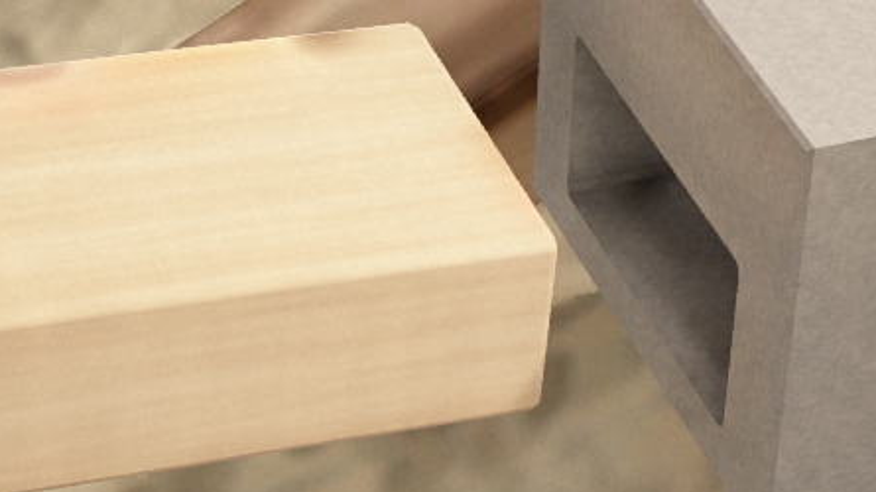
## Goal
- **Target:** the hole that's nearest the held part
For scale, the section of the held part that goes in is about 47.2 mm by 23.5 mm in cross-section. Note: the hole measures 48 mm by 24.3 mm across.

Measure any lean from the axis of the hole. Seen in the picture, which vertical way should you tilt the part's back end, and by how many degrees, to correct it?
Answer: Down, 3°

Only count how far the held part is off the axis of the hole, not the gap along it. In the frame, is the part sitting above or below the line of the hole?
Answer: Above

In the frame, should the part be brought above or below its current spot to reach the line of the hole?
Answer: Below

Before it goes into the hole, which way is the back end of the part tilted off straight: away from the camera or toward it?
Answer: The back end is tilted 2° toward the camera.

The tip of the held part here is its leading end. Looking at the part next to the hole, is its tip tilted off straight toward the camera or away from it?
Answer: Its tip is tilted off away from the camera.

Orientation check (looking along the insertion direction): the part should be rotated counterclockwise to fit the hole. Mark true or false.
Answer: False
